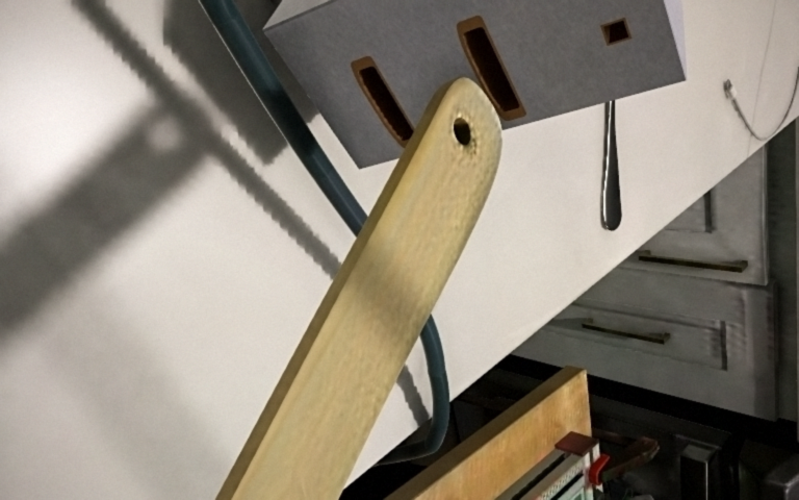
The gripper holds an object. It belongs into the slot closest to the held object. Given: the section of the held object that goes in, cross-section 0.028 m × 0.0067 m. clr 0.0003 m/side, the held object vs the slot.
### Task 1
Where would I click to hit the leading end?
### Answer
[481, 100]
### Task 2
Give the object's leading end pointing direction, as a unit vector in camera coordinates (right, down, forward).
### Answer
[0.37, -0.75, 0.55]
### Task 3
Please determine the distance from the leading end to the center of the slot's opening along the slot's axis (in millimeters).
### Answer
14 mm
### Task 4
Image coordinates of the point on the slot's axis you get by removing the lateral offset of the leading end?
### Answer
[483, 100]
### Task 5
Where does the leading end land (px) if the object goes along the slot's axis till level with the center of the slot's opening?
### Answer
[488, 72]
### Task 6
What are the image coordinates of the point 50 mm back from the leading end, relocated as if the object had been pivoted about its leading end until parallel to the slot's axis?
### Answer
[447, 229]
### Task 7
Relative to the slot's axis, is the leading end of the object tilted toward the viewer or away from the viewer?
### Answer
Toward
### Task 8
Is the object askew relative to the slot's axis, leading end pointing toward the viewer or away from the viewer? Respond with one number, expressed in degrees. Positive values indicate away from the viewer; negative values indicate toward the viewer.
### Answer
-5
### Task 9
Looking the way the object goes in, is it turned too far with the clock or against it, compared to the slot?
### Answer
Against it
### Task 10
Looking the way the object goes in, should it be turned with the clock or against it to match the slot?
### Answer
With it
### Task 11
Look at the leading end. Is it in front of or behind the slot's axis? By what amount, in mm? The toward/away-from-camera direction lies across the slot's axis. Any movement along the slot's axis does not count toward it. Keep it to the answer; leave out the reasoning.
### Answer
0 mm
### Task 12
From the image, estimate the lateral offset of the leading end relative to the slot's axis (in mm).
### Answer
1 mm
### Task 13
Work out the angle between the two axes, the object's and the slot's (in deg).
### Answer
10°
